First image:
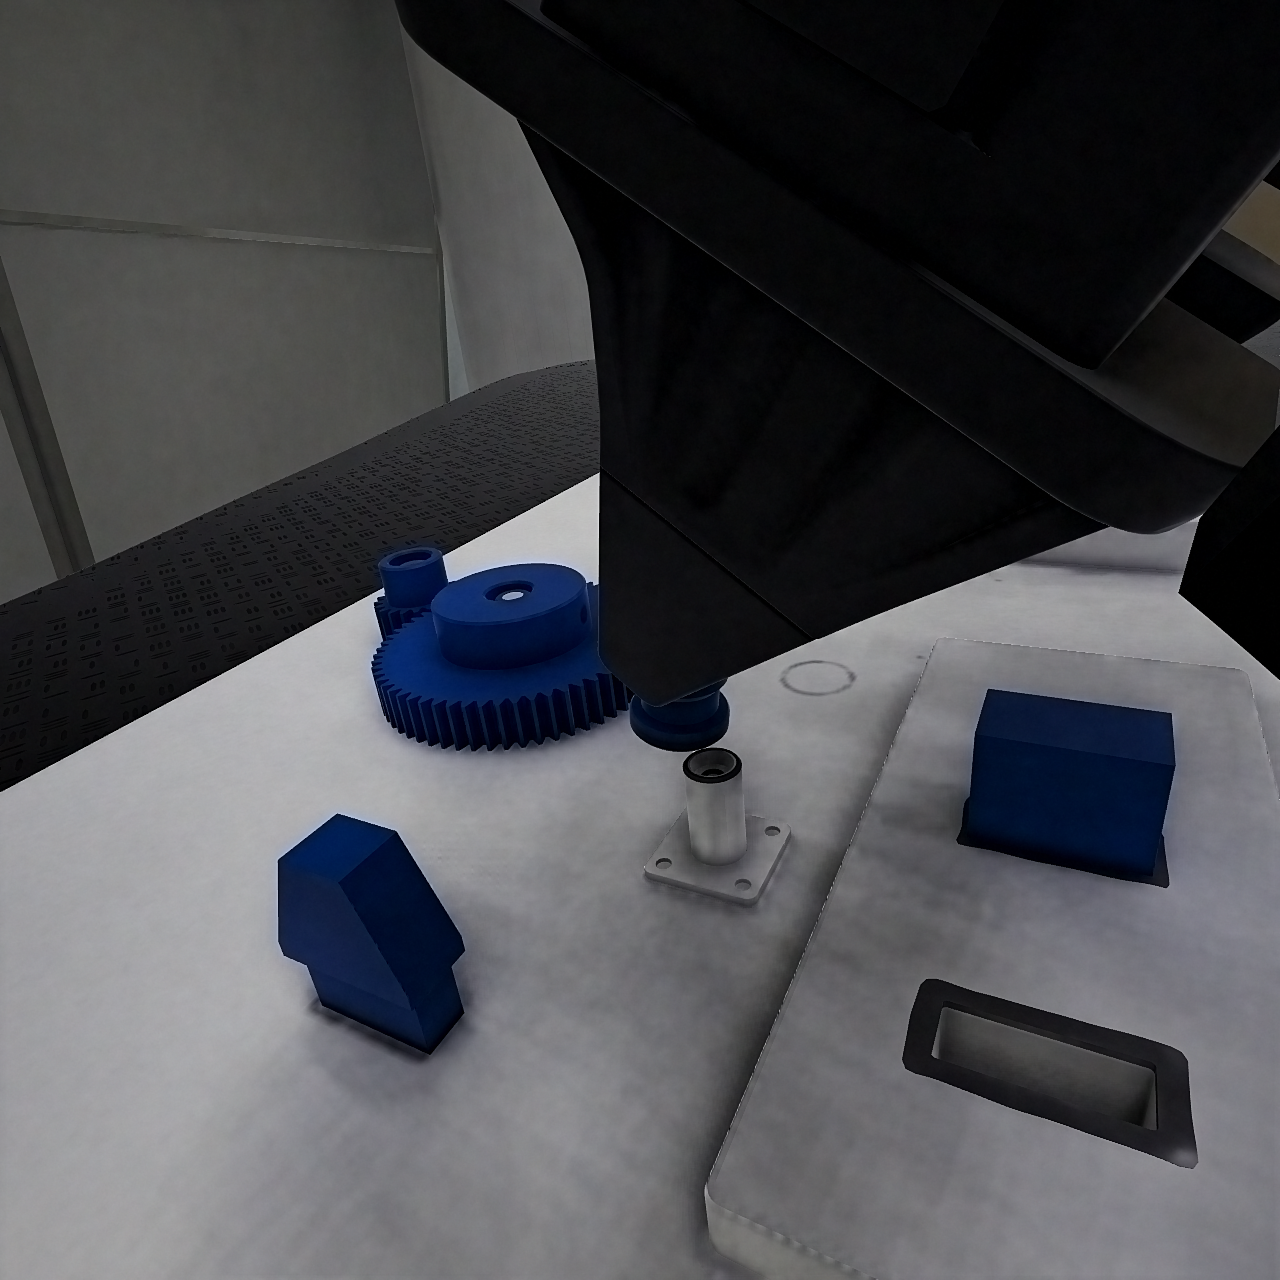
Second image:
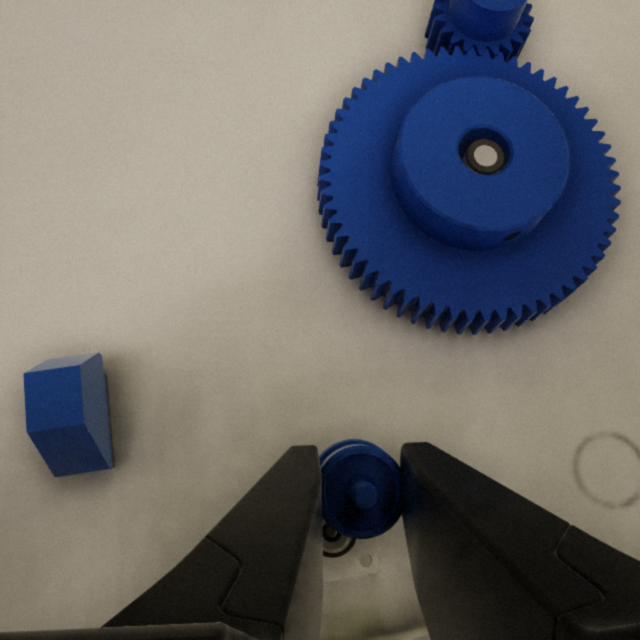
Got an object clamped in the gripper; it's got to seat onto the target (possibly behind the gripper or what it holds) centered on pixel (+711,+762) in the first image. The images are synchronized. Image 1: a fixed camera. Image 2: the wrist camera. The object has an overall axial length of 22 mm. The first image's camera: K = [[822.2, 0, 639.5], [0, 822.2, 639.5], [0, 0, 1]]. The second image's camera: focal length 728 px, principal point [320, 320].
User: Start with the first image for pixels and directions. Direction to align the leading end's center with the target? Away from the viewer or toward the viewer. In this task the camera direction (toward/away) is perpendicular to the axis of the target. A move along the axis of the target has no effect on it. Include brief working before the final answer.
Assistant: Leading end at [679, 722], target at [711, 762]
Gap along the axis ≈ 2.7 mm
Pushed straight on, it lands at [680, 737]
Its miss has a component of 27.6 px away from the viewer
Scale that way ≈ 3.79 px/mm
Offset = 27.6 / 3.79 = 7.3 mm
Answer: Toward
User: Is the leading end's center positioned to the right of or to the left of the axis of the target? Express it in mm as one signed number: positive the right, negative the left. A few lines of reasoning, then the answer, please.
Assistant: Leading end at [679, 722], target at [711, 762]
Gap along the axis ≈ 2.7 mm
Pushed straight on, it lands at [680, 737]
Its miss has a component of 28.9 px to the left
Scale that way ≈ 6.86 px/mm
Offset = 28.9 / 6.86 = 4.2 mm
Answer: -4.2
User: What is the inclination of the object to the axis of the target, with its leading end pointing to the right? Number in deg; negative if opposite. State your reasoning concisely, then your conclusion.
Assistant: Leading end at [679, 722]
10 mm back along its center line: [681, 666]
If it were straight, that would be at [673, 662]
The difference has a component of 7.9 px to the right
At about 7.0 px/mm, that's 7.9 / 7.0 = 1.1 mm
Its back end leans asin(1.1 / 10) = 6° that way, so its leading end points to the left
Answer: -6
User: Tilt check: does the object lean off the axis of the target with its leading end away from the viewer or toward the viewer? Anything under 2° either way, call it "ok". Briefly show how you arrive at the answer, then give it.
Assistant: Leading end at [679, 722]
10 mm back along its center line: [681, 666]
If it were straight, that would be at [673, 662]
The difference has a component of 3.4 px toward the viewer
At about 3.21 px/mm, that's 3.4 / 3.21 = 1.1 mm
Its back end leans asin(1.1 / 10) = 6° that way, so its leading end points away from the viewer
Answer: Away
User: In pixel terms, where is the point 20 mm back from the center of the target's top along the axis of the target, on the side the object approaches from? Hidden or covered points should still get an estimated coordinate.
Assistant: [701, 635]
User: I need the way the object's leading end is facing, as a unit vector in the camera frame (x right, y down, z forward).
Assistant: [-0.01, 0.85, 0.52]
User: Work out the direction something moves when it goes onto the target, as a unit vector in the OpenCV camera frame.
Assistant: [0.11, 0.90, 0.43]
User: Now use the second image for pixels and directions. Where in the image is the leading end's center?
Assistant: [353, 483]
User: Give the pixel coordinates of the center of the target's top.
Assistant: [332, 531]
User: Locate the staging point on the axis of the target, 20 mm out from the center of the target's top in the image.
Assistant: [342, 530]
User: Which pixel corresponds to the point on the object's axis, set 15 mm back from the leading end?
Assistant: [361, 492]
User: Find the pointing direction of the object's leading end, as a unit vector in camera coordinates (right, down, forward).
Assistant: [-0.04, 0.14, 0.99]
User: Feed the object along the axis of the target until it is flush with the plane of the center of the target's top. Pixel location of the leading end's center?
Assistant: [351, 484]
